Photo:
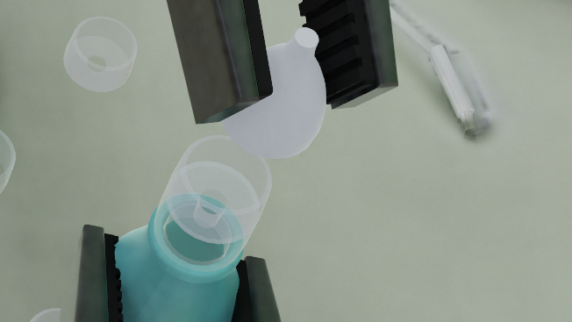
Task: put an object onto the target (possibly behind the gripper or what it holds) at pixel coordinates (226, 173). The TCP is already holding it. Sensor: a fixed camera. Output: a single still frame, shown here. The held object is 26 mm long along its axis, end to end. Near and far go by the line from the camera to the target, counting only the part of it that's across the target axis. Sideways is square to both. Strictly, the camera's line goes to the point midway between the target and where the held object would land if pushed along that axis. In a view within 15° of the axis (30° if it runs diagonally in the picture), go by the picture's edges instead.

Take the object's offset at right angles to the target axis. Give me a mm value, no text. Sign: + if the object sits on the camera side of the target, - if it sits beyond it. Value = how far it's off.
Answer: 7.6
